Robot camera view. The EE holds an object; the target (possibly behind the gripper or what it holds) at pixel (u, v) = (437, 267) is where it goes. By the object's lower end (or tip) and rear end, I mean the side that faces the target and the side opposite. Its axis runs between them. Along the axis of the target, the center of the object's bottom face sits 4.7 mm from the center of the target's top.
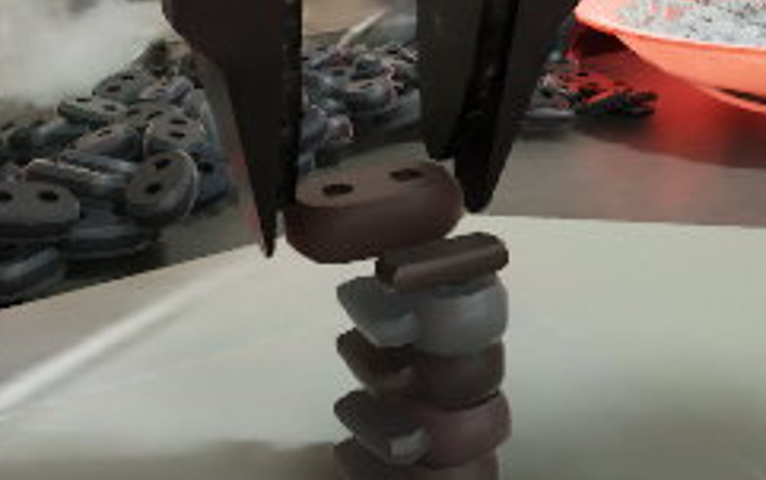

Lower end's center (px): [376, 237]
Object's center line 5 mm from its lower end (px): [372, 199]
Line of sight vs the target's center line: 67 degrees
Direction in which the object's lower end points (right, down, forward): [0.07, 0.96, 0.28]
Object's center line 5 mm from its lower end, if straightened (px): [373, 199]
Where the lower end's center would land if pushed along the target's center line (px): [379, 273]
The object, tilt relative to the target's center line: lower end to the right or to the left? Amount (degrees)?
Right, 1 degree
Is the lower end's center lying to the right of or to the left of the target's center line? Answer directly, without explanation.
Left
